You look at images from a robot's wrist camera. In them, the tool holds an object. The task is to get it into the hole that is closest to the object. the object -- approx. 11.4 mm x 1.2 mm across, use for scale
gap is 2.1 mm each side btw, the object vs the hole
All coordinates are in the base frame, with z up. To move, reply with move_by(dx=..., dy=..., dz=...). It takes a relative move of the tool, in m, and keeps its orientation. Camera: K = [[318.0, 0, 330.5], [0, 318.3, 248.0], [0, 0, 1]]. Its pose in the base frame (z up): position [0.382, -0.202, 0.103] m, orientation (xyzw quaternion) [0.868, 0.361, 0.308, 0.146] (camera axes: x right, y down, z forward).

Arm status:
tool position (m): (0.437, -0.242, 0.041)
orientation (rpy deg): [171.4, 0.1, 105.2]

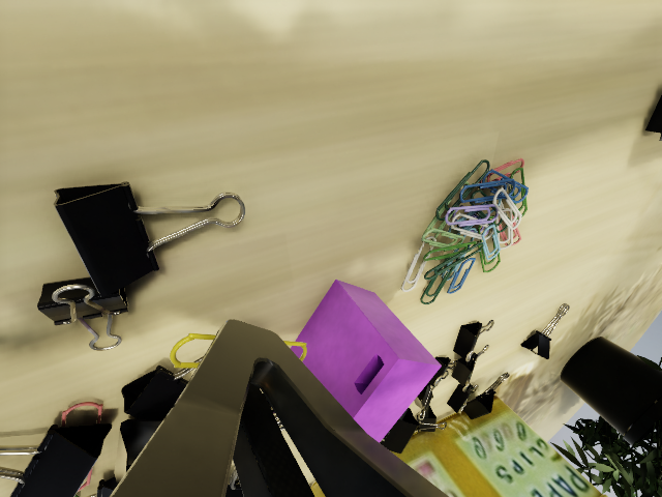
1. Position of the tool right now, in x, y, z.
(0.437, -0.242, 0.041)
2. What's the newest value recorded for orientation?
[171.4, 0.1, 105.2]
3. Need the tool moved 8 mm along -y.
move_by(dx=0.000, dy=-0.008, dz=0.000)
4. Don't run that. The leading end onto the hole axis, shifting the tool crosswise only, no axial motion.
move_by(dx=0.000, dy=0.000, dz=0.004)
